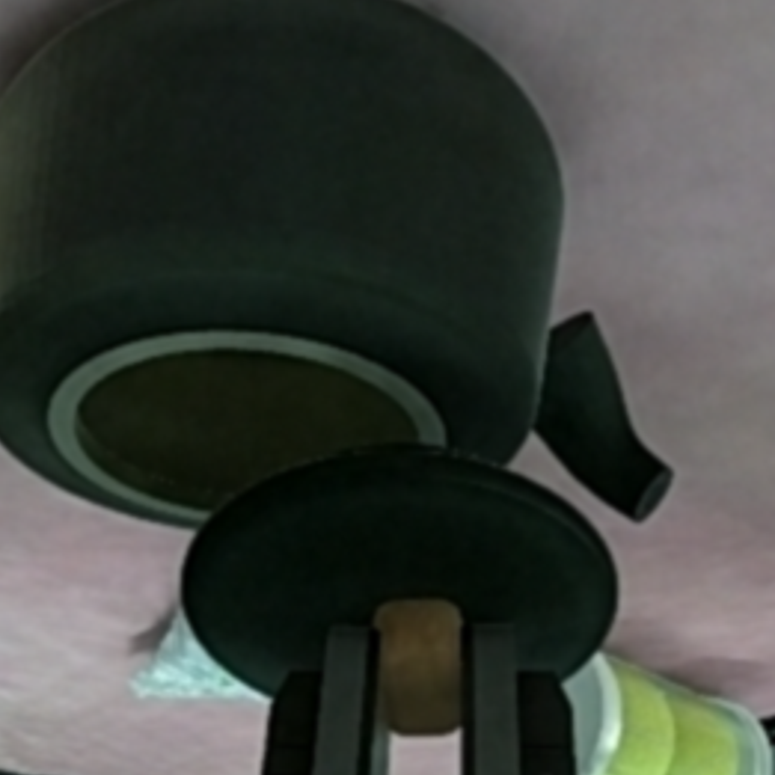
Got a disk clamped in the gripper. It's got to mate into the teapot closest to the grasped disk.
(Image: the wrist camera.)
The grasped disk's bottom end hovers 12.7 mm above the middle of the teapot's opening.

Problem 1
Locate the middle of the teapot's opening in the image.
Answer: [245, 446]
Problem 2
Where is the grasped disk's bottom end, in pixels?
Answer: [400, 544]
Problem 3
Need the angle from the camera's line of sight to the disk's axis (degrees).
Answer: 50 degrees
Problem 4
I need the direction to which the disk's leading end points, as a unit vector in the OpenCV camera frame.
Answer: [0.02, -0.80, 0.61]
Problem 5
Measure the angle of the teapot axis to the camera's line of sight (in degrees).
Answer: 62 degrees
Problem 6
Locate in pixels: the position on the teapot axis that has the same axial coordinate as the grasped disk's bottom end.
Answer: [238, 526]
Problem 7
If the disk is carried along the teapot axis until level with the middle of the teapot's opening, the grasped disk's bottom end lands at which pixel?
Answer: [401, 466]
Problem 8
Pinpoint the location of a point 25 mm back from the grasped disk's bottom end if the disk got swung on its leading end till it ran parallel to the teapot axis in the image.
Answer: [398, 714]
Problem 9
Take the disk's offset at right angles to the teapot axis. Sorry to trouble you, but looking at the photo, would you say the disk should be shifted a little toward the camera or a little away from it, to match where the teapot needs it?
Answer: toward
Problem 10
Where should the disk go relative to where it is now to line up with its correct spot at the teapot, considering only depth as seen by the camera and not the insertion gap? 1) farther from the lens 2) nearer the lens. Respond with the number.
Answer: 2
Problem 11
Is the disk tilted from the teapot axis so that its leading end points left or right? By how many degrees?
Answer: right, 2 degrees
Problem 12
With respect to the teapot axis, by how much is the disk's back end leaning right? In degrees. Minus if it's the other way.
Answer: -2
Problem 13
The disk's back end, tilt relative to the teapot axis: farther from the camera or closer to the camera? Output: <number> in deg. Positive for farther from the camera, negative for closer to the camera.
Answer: -17
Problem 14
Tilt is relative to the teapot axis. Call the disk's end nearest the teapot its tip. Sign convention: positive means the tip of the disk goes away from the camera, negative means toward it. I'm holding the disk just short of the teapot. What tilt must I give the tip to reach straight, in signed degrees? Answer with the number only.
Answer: -17
